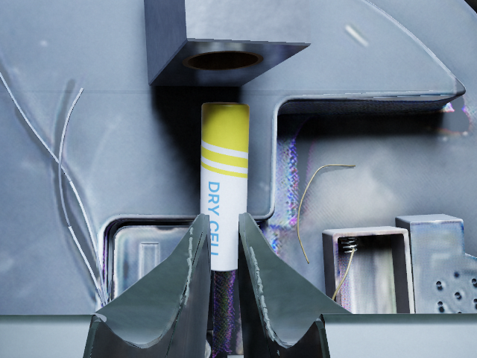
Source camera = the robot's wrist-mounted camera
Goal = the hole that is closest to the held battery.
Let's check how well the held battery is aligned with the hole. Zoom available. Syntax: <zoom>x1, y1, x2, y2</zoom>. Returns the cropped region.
<zoom>120, 0, 400, 280</zoom>
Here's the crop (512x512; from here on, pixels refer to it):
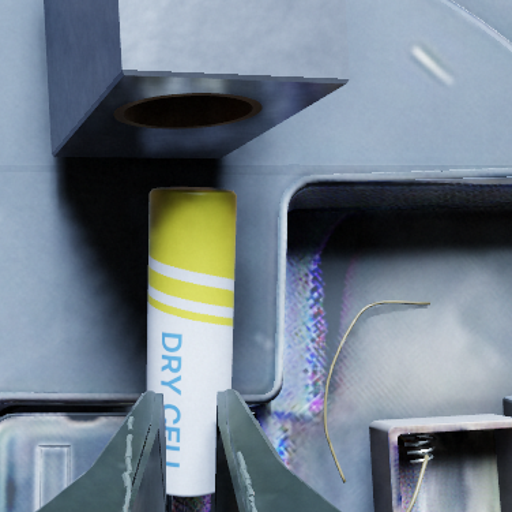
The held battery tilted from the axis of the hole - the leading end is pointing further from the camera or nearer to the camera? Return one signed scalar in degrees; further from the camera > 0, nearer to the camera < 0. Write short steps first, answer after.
If it were straight, the held battery would be seen about 81° from end-on
It's seen about 92° from end-on
Its back end leans 92 - 81 = 11° further from the camera, so its leading end points nearer to the camera
Answer: -11
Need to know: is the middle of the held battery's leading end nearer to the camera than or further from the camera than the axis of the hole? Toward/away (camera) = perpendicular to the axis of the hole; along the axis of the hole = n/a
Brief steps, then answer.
Leading end at (193, 187), hole at (188, 112)
Gap along the axis ≈ 10.1 mm
Pushed straight in, it lands at (189, 124)
Its miss has a component of 12.4 px further from the camera
Scale that way ≈ 1.48 px/mm
Offset = 12.4 / 1.48 = 8.4 mm
Answer: further
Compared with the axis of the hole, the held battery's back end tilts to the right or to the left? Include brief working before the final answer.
Leading end at (193, 187)
50 mm back along its center line: (186, 488)
If it were straight, that would be at (210, 502)
The difference has a component of 23.2 px to the left
At about 6.12 px/mm, that's 23.2 / 6.12 = 3.8 mm
Its back end leans asin(3.8 / 50) = 4° that way, so its leading end points to the right
Answer: left
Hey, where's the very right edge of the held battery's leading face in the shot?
(237, 188)
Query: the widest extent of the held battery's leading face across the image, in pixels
87 px
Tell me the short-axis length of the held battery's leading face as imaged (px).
3 px
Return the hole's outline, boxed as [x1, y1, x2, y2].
[123, 95, 252, 127]
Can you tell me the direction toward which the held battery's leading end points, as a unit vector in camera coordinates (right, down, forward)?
[0.03, -0.99, -0.17]
